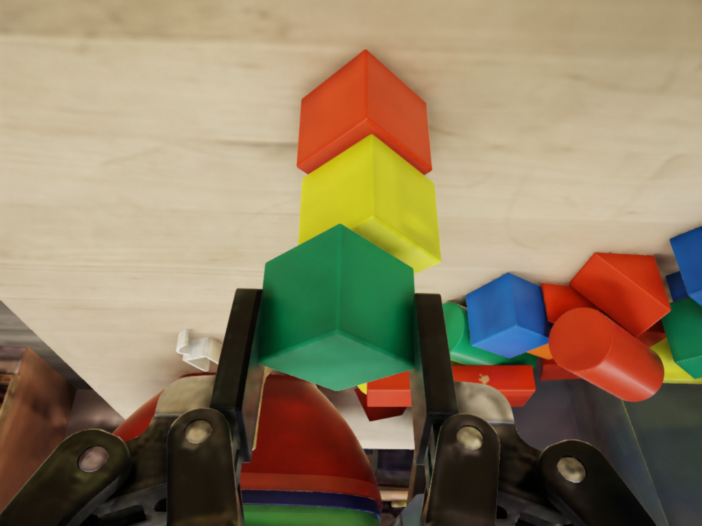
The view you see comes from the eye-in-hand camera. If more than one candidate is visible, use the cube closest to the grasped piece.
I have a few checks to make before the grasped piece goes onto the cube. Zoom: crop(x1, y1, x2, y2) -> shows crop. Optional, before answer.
crop(120, 106, 540, 526)
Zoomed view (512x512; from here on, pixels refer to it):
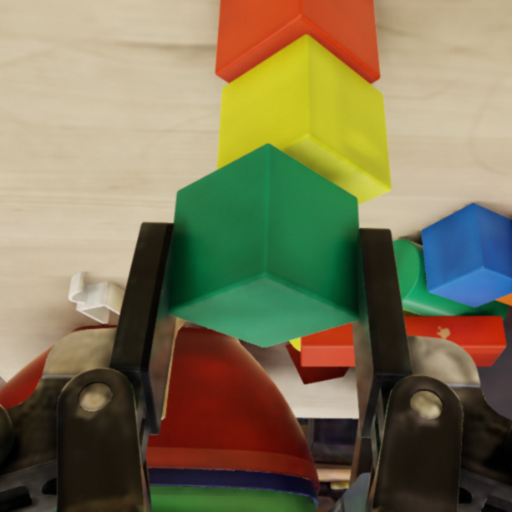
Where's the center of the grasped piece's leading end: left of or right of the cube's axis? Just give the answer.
left
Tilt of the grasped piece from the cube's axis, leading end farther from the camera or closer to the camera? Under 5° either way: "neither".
neither
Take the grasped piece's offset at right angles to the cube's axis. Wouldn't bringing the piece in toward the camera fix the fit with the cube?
No
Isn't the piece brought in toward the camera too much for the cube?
Yes
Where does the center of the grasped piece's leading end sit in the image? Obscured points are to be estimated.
x=267, y=193
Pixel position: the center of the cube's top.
x=304, y=188
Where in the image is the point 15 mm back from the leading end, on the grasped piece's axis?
x=266, y=253
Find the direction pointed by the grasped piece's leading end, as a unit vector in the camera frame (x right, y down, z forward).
[0.01, -0.86, 0.52]
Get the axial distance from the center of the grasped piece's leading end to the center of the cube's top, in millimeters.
3.0
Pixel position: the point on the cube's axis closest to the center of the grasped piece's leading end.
x=304, y=199
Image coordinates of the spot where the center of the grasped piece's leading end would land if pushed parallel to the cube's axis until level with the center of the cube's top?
x=267, y=182
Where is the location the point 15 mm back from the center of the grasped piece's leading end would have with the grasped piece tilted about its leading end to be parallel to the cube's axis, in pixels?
x=266, y=253
